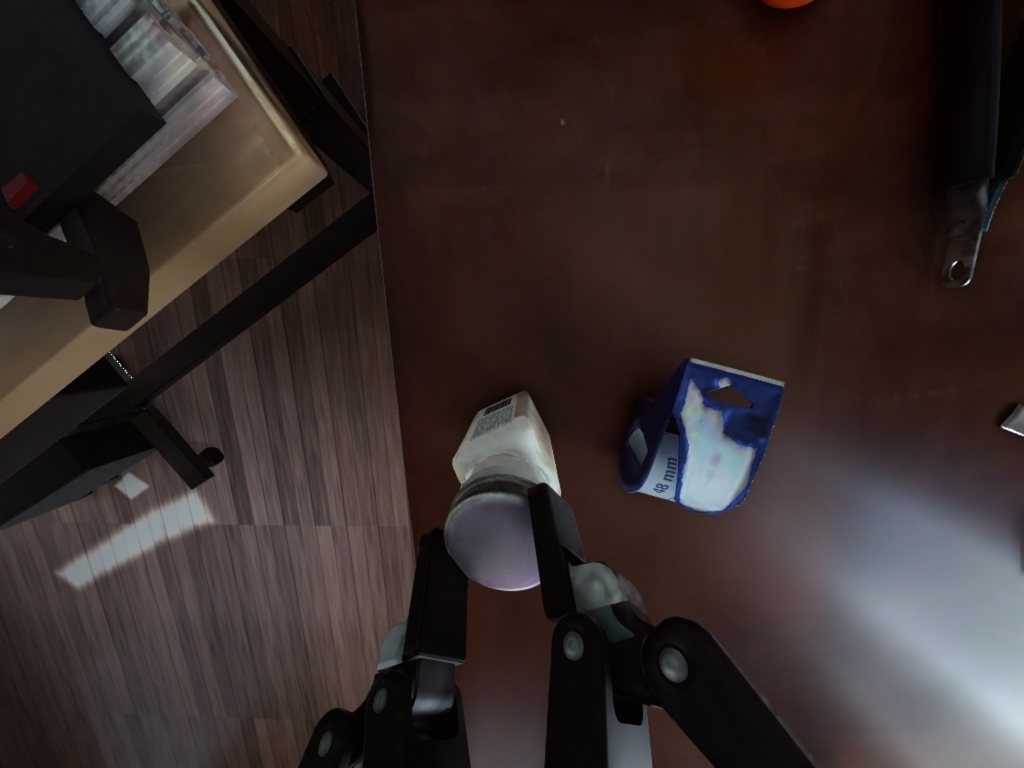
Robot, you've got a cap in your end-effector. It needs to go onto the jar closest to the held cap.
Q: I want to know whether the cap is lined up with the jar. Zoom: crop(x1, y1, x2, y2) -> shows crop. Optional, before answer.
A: crop(380, 440, 590, 650)
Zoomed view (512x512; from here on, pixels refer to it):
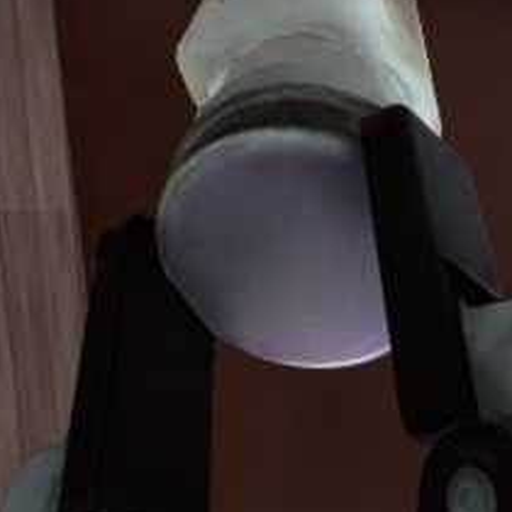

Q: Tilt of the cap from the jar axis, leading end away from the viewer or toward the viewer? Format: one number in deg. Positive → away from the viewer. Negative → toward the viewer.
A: -7

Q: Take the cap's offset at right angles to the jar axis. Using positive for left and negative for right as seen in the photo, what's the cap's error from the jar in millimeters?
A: -2 mm

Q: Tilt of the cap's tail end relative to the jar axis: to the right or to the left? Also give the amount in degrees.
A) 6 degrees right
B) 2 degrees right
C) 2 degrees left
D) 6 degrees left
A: D

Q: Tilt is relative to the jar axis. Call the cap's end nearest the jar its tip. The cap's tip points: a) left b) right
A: b

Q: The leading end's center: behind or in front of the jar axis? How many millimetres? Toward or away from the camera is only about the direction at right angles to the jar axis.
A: 0 mm
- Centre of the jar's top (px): [299, 167]
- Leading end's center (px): [308, 204]
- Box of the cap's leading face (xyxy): [171, 82, 452, 315]
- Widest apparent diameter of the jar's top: 229 px
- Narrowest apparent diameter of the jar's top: 205 px
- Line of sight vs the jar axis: 33 degrees
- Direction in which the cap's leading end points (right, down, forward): [0.15, -0.30, 0.94]
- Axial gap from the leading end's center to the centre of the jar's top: 9 mm
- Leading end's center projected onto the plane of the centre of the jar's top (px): [312, 170]
